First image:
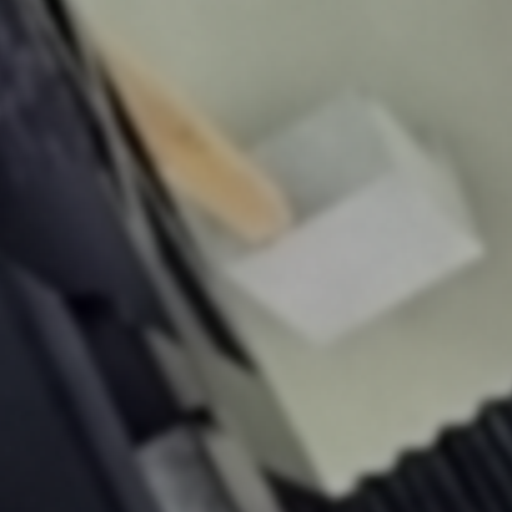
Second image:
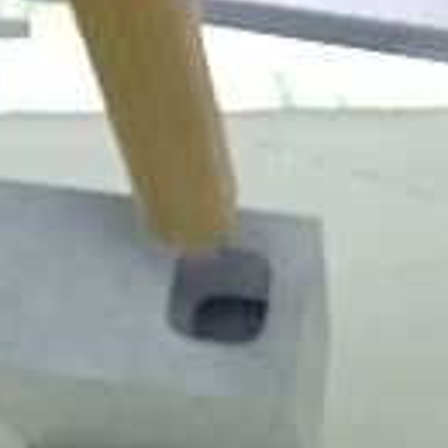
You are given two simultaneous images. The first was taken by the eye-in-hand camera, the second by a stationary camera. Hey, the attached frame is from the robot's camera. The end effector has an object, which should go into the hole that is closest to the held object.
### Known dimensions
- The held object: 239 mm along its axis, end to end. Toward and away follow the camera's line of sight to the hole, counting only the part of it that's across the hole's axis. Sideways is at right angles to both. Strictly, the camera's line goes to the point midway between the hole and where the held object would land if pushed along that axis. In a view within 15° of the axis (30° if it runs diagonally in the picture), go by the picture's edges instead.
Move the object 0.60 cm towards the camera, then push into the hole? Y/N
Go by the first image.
No. That move goes the wrong way. Swing the object's tail end 12° away from the camera, pivoting on its leading end. Shift the object 0.60 cm away from the camera. Then push it straight in.

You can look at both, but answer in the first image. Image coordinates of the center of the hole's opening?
x=248, y=205

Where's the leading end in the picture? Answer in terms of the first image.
x=267, y=217

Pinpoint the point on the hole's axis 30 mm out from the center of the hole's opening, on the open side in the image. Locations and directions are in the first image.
x=153, y=120

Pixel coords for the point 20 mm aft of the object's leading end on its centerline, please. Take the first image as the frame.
x=223, y=180

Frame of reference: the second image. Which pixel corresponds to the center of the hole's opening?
x=219, y=294

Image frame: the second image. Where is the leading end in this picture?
x=194, y=219

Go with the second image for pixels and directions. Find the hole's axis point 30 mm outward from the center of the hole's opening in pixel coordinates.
x=172, y=150

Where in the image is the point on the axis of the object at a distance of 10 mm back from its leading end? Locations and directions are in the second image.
x=175, y=149

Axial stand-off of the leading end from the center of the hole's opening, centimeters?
0.28 cm

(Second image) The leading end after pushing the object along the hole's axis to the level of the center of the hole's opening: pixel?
x=198, y=230

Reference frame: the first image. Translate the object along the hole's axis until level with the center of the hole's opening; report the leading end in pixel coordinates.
x=275, y=224
